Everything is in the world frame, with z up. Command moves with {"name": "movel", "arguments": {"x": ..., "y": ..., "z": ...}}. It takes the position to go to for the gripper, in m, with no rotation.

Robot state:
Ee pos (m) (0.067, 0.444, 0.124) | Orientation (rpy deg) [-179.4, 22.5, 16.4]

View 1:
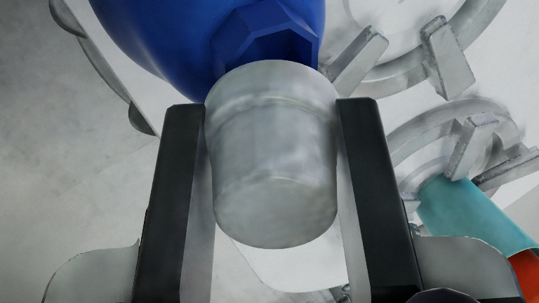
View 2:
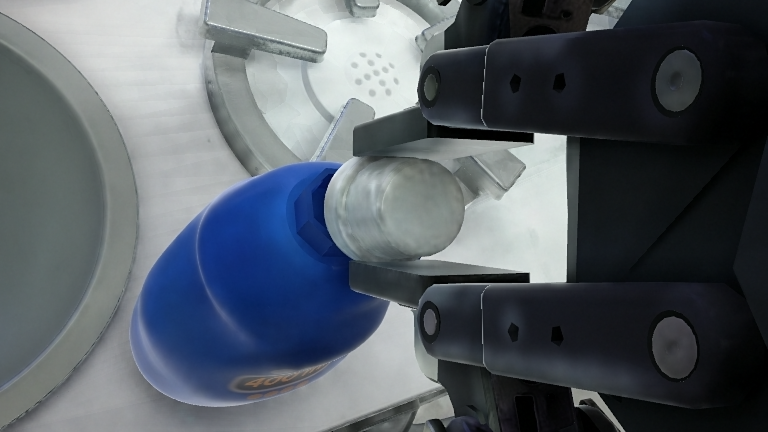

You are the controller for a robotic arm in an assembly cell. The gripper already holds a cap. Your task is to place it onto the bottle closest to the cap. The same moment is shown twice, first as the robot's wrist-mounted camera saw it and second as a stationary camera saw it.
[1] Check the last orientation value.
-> [-179.4, 22.5, 16.4]

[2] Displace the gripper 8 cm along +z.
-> {"name": "movel", "arguments": {"x": 0.067, "y": 0.444, "z": 0.204}}

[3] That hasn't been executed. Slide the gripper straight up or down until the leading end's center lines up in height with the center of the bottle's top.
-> {"name": "movel", "arguments": {"x": 0.067, "y": 0.444, "z": 0.118}}
